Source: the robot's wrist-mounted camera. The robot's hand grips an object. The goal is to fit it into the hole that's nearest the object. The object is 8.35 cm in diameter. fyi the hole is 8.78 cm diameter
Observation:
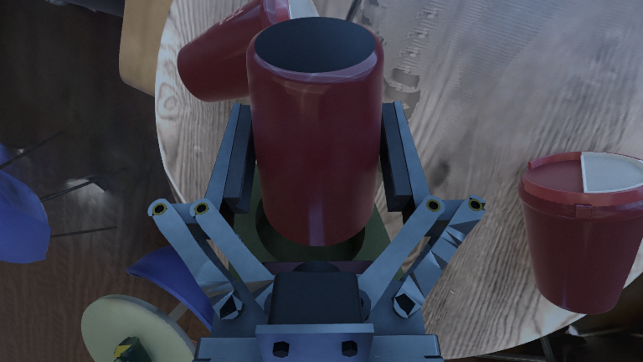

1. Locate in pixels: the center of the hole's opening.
(312, 218)

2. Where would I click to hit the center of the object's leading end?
(318, 194)

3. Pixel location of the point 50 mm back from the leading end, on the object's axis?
(317, 146)

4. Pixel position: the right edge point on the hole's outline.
(364, 237)

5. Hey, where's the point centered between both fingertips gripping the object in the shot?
(317, 101)

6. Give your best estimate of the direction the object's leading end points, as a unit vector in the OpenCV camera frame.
[0.01, 0.63, 0.78]

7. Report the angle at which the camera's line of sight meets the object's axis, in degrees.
36°

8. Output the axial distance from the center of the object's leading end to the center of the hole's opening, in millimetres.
21.4 mm

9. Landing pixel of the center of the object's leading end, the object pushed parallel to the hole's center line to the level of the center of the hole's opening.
(313, 210)

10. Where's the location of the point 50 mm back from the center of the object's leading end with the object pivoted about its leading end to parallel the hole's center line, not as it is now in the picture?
(336, 146)

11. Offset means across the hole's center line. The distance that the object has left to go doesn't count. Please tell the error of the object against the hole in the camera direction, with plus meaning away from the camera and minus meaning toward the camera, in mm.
+7.8 mm

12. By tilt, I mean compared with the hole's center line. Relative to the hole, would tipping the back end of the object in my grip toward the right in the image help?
Yes

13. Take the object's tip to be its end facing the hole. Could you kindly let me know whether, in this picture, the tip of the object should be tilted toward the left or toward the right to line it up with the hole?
The tip should be tilted toward the left.

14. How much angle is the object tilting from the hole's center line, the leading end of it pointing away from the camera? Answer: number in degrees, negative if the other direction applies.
6
